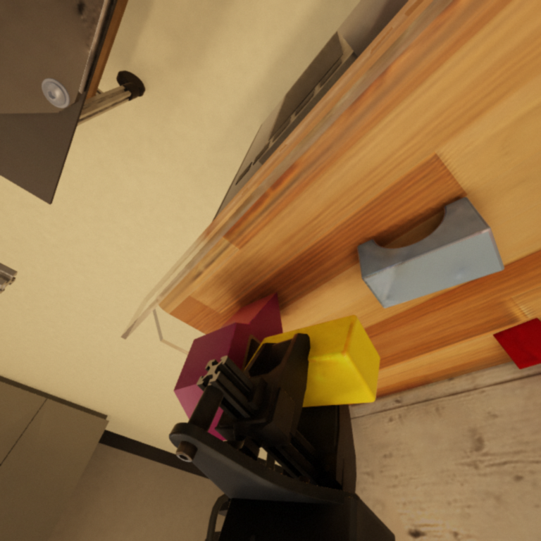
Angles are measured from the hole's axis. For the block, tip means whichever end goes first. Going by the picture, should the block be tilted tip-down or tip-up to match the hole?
tip-down

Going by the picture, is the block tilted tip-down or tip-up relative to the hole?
tip-up

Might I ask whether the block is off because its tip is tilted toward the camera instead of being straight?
No

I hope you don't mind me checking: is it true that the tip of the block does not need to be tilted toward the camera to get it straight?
No

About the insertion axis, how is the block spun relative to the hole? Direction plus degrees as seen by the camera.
CW 18°

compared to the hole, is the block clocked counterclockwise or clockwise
clockwise

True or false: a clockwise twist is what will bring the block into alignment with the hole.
False

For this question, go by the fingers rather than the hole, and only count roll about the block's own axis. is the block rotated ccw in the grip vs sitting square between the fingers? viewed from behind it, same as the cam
no

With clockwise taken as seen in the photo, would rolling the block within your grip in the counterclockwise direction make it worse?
No

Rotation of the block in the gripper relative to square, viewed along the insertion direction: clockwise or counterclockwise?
Clockwise
